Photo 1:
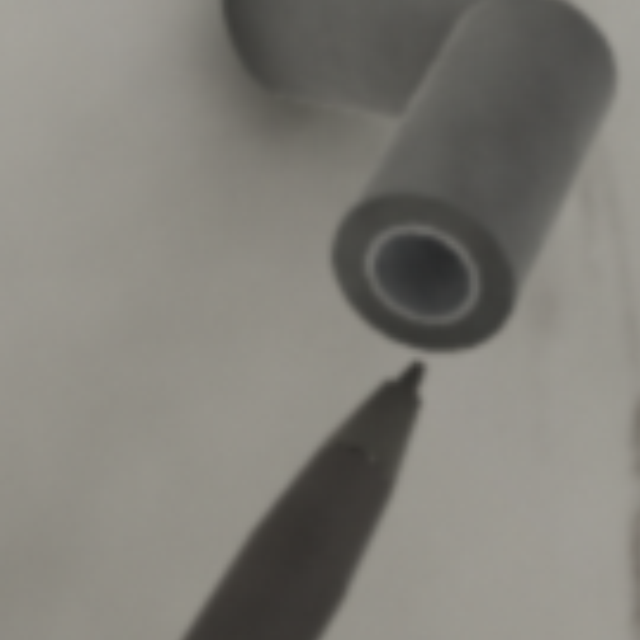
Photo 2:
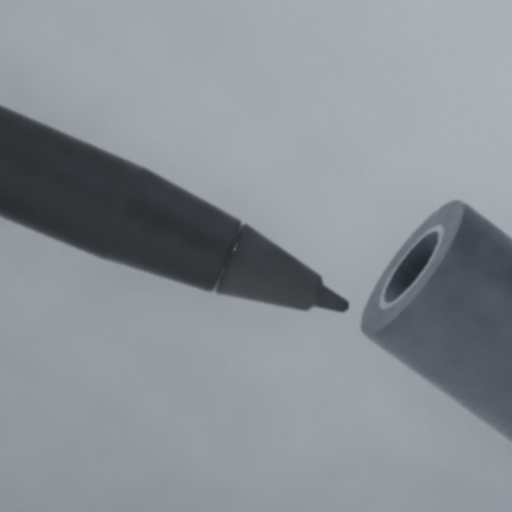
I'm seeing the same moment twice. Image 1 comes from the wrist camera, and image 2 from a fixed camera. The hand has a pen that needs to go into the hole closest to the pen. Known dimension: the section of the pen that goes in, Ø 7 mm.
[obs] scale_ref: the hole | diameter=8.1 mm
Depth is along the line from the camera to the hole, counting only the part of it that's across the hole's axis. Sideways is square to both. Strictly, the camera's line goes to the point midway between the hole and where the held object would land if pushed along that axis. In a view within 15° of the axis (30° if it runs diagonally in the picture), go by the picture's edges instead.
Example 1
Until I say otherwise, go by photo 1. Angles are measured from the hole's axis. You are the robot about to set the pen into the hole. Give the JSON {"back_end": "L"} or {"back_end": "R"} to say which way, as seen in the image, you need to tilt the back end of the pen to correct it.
{"back_end": "R"}

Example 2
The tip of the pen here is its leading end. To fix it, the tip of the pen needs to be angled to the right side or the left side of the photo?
It needs to be angled to the left side.

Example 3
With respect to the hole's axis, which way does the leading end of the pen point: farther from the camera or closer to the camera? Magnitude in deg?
15° closer

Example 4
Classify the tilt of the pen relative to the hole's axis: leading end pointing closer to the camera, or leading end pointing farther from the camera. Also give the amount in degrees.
15° closer

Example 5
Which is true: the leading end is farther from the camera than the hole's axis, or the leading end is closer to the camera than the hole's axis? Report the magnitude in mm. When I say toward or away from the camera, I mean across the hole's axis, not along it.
6 mm farther

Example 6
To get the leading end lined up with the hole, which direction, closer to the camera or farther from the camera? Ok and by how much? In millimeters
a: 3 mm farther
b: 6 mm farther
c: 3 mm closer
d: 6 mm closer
d

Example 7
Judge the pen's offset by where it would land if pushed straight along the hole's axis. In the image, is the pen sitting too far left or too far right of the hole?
Right

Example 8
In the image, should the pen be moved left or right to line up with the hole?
Left
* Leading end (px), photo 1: (421, 362)
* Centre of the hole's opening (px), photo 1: (422, 275)
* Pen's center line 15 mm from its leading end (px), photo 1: (336, 501)
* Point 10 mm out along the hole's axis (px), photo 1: (381, 351)
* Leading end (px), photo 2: (349, 308)
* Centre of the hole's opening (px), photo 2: (411, 266)
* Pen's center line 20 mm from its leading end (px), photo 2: (145, 222)
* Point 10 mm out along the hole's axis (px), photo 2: (326, 203)
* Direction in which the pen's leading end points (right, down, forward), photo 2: [0.91, 0.37, 0.18]
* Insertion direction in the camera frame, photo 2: [0.77, 0.55, 0.34]
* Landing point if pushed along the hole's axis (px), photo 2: (372, 325)
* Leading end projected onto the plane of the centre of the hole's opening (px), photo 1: (431, 341)

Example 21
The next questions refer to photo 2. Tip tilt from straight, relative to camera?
8° toward the camera.

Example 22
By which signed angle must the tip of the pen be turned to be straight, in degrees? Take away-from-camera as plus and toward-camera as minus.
+8°
